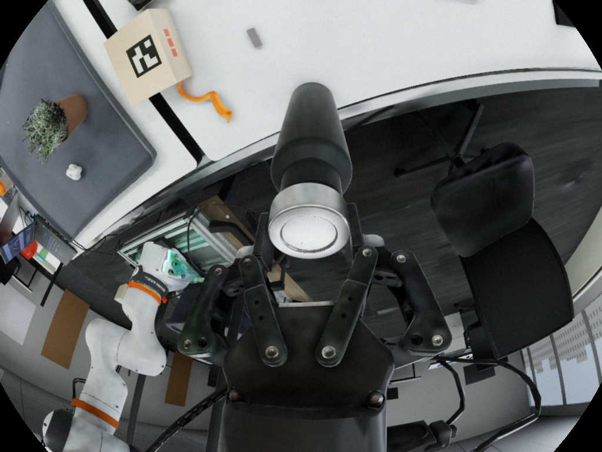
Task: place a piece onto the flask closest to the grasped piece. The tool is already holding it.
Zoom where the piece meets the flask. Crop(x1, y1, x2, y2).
crop(240, 130, 370, 260)
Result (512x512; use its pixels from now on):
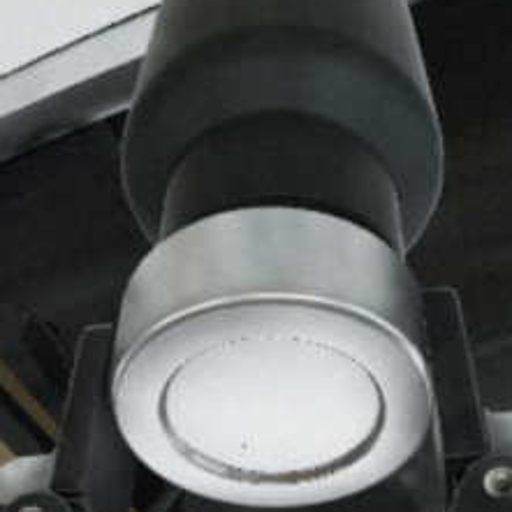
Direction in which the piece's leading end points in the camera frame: [0.03, -0.74, 0.67]

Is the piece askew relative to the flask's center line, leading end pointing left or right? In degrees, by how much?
0 degrees

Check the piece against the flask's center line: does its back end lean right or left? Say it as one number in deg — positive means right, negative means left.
0
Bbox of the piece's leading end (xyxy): [122, 205, 425, 423]

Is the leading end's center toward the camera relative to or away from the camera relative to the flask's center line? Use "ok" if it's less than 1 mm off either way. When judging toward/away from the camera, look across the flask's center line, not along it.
Away

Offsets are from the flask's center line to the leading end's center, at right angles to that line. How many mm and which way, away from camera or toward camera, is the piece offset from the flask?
2.4 mm away from the camera.
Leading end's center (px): (273, 326)
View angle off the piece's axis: 45 degrees
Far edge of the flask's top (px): (277, 386)
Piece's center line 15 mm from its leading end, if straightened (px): (272, 386)
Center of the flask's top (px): (280, 298)
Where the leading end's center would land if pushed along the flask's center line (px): (274, 307)
